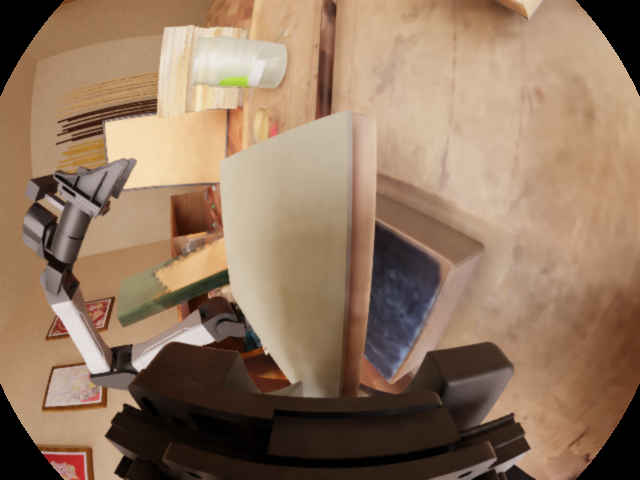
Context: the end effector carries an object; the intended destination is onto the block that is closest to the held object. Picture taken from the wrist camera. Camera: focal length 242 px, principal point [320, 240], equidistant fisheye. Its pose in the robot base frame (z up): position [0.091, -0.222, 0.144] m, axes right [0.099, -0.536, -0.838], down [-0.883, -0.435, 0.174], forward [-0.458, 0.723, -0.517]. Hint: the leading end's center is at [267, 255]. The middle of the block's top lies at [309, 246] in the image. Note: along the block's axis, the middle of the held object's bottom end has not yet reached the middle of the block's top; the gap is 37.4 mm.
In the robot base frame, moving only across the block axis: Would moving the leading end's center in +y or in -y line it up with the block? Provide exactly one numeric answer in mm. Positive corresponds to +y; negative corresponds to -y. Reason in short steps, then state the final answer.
Move down in the image ≈ -0.6 mm, along [-0.83, -0.55, 0.00]
Move away from the camera ≈ -0.9 mm, along [-0.55, 0.83, 0.00]
y: -0.6 × -0.55 + -0.9 × 0.83 = -0.4 mm
Final answer: -0.4
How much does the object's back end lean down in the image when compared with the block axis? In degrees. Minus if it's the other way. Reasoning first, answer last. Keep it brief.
Leading end at [267, 255]
10 mm back along its center line: [255, 258]
If it were straight, that would be at [255, 258]
The difference has a component of 0.3 px up in the image
At about 1.32 px/mm, that's 0.3 / 1.32 = 0.2 mm
Its back end leans asin(0.2 / 10) = 1° that way, so its leading end points down in the image
Final answer: -1
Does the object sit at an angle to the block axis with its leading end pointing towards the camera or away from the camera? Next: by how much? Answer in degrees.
Away, 1°
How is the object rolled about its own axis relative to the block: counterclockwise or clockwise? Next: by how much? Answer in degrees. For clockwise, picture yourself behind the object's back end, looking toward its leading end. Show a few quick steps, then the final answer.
Across its leading end, its midline runs from [263, 148] to [276, 339]
Matched to the block, that would run from [273, 148] to [268, 326]
So it's rolled about 13° counterclockwise
Final answer: Counterclockwise, 13°
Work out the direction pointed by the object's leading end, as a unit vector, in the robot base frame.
[-0.03, 0.00, -1.00]
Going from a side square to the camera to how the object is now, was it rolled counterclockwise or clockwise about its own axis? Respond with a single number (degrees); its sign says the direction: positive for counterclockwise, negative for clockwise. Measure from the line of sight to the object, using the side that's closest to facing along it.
-20
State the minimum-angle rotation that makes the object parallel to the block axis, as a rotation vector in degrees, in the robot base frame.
[0, -2, 0]
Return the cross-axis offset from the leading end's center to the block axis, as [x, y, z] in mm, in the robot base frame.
[1.0, -0.4, 0.0]
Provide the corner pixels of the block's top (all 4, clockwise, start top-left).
[262, 161], [455, 265], [391, 386], [261, 239]
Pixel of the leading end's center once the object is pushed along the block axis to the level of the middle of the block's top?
[309, 246]
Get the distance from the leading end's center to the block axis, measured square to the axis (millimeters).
1.0 mm
